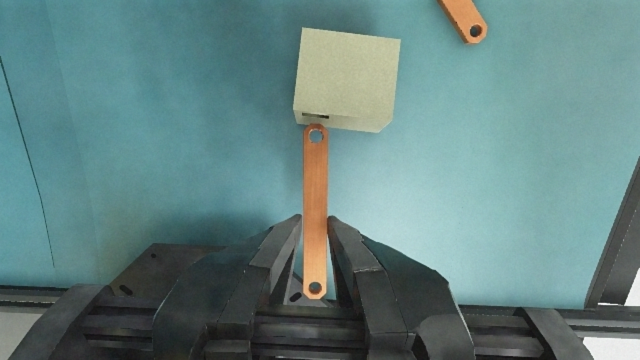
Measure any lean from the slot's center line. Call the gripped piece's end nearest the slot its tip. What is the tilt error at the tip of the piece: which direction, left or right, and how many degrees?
Left, 6°
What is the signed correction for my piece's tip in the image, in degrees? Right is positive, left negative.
6°
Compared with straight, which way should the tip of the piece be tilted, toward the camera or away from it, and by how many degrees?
Away from the camera, 8°
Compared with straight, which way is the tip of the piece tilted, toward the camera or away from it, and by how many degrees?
Toward the camera, 8°
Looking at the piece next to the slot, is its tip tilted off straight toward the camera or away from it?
Its tip is tilted off toward the camera.
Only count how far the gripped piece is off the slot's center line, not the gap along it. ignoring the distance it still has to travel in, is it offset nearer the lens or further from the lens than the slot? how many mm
further from the lens, 8.2 mm
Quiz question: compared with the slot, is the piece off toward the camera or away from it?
Away from it
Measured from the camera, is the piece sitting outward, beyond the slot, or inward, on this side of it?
Outward
